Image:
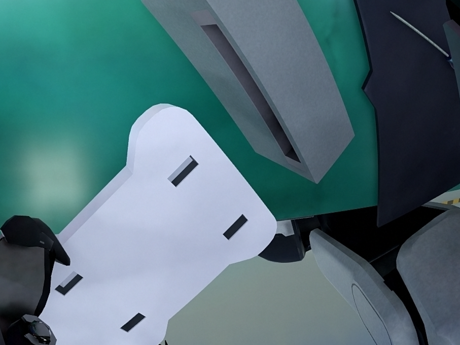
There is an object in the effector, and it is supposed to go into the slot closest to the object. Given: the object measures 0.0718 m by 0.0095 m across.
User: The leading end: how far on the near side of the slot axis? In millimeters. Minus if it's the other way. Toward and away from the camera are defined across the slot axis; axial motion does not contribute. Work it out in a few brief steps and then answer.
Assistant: Leading end at (233, 168), slot at (258, 100)
Gap along the axis ≈ 28.5 mm
Pushed straight in, it lands at (283, 113)
Its miss has a component of 7.2 px to the near side
Scale that way ≈ 1.0 px/mm
Offset = 7.2 / 1.0 = 7.2 mm
Answer: 7.2
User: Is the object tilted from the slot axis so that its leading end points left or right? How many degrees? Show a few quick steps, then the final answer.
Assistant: Leading end at (233, 168)
50 mm back along its center line: (133, 267)
If it were straight, that would be at (133, 268)
The difference has a component of 0.8 px left
At about 2.77 px/mm, that's 0.8 / 2.77 = 0.3 mm
Its back end leans asin(0.3 / 50) = 0° that way
Answer: 0°
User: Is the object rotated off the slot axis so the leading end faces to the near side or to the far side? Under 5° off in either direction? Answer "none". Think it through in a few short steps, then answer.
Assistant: If it were straight, the object would be seen about 79° from end-on
It's seen about 80° from end-on
Its back end leans 80 - 79 = 1° to the far side, so its leading end points to the near side
Answer: none
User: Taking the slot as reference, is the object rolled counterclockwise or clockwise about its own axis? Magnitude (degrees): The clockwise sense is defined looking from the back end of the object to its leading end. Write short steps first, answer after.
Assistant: Across its leading end, its midline runs from (177, 102) to (272, 219)
Matched to the slot, that would run from (180, 103) to (268, 215)
So it's rolled about 5° counterclockwise
Answer: counterclockwise, 5°
